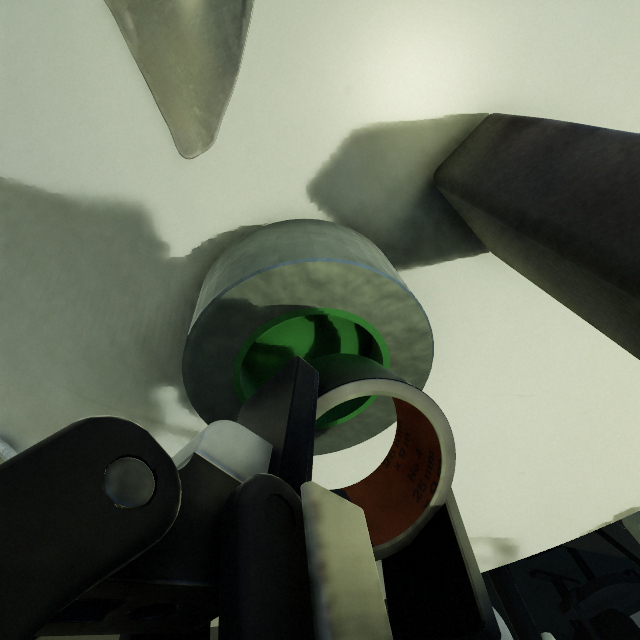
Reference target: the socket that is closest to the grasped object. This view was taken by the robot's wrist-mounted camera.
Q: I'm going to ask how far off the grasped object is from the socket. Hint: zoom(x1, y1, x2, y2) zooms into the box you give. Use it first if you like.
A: zoom(180, 200, 490, 510)
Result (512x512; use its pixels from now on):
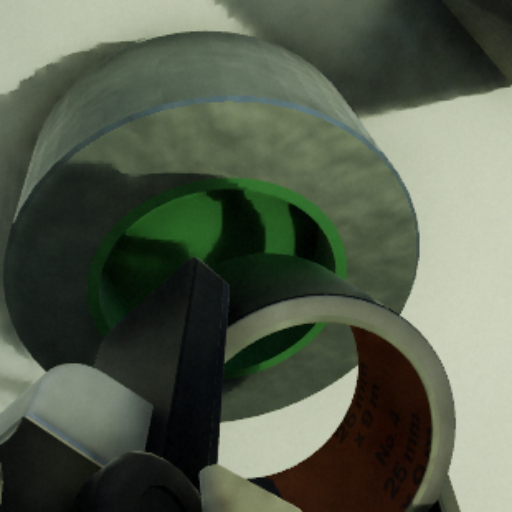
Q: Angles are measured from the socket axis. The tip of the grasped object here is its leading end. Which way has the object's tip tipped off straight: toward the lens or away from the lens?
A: Away from the lens, by 22°.
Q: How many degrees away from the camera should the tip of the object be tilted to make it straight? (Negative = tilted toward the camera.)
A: -22°
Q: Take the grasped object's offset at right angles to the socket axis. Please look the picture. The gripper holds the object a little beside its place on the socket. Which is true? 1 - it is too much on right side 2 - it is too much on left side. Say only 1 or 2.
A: 1
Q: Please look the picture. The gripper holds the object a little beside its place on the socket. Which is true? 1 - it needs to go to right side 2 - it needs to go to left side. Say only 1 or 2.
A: 2
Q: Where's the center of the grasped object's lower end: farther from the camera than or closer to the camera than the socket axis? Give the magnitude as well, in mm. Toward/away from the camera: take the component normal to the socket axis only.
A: Closer, 0.3 mm
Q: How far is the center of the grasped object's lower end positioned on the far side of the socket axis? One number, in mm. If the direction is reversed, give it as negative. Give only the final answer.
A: -0.3
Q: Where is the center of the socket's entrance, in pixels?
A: (220, 290)
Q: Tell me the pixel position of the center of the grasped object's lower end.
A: (259, 378)
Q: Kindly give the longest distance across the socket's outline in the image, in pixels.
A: 238 px
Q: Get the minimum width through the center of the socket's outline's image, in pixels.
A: 181 px
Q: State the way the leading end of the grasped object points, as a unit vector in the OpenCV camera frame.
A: [-0.24, -0.14, 0.96]
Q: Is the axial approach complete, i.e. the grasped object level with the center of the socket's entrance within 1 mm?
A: No
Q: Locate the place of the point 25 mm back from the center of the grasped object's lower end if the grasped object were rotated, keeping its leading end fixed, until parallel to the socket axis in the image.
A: (289, 511)
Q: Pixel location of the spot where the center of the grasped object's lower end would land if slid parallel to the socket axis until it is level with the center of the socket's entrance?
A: (239, 285)
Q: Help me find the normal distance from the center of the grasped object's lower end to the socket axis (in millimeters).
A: 4.2 mm
